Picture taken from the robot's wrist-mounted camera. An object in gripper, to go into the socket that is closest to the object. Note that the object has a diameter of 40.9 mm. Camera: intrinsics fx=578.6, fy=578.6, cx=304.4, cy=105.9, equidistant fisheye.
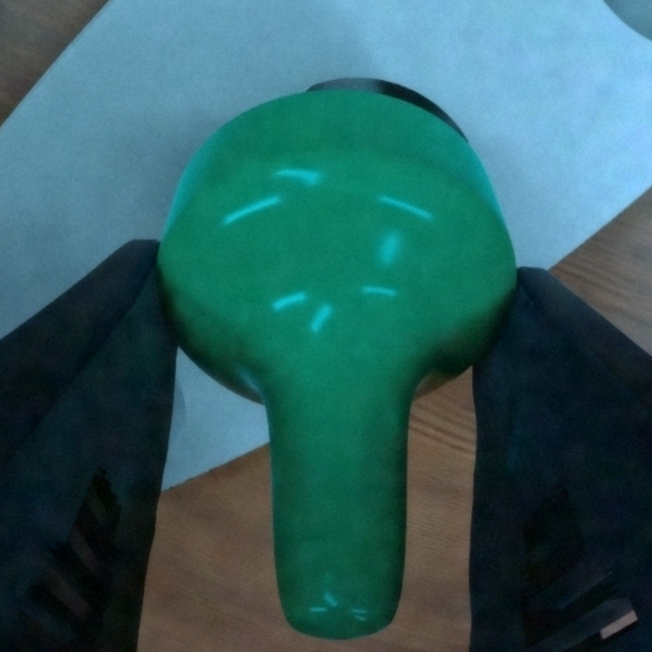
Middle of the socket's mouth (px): (357, 203)
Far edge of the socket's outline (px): (315, 306)
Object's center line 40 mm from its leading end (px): (337, 546)
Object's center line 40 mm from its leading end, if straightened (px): (241, 445)
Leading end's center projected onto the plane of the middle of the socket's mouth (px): (355, 187)
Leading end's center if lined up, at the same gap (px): (337, 257)
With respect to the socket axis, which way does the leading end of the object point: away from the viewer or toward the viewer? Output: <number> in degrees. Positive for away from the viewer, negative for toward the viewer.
-15
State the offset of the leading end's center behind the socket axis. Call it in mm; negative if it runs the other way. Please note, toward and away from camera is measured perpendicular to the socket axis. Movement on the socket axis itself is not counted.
-3
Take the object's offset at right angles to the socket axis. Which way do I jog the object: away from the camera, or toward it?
away
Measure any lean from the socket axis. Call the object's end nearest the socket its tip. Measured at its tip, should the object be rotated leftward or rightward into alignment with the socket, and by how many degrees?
Rightward, 14°
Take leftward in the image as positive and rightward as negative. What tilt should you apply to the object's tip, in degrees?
-14°
